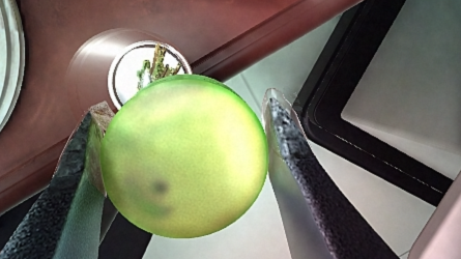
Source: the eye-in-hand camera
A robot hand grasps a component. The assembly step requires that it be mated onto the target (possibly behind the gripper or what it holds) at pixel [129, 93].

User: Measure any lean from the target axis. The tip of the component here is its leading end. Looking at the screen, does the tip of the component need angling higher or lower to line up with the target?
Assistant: Lower

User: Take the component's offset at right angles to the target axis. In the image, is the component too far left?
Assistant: No

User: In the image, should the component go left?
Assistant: Yes

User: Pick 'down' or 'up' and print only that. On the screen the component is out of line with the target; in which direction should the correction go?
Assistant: up

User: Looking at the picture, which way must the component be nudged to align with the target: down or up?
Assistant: Up

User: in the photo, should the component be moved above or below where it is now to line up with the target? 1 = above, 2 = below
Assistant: 1
